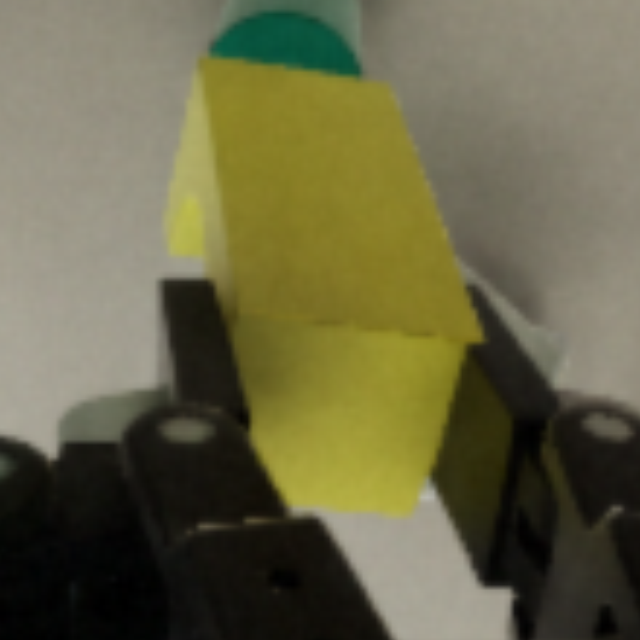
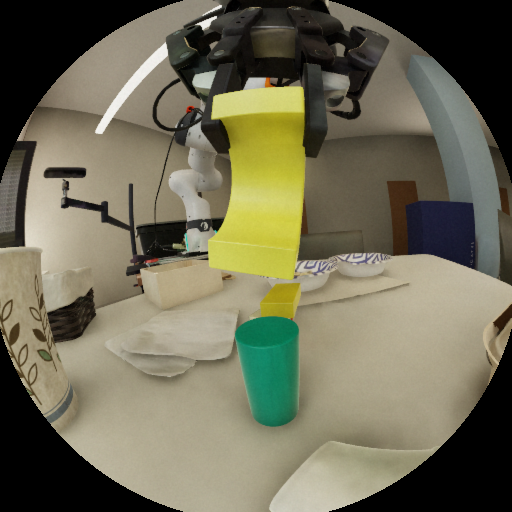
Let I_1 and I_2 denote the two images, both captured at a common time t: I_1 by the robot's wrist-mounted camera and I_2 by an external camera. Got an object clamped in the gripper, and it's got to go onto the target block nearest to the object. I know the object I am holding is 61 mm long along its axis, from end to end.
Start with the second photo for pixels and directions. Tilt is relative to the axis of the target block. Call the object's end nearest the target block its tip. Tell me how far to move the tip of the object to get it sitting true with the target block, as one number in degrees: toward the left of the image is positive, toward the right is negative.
-8.2°
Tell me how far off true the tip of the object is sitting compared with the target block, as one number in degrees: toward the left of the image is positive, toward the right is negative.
8.2°
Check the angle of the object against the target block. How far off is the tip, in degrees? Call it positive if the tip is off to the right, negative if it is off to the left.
-8.2°
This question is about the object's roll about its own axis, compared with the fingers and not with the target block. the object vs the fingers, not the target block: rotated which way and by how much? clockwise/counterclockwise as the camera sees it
clockwise, 7.4°
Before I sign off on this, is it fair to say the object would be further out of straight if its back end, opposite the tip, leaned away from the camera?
No
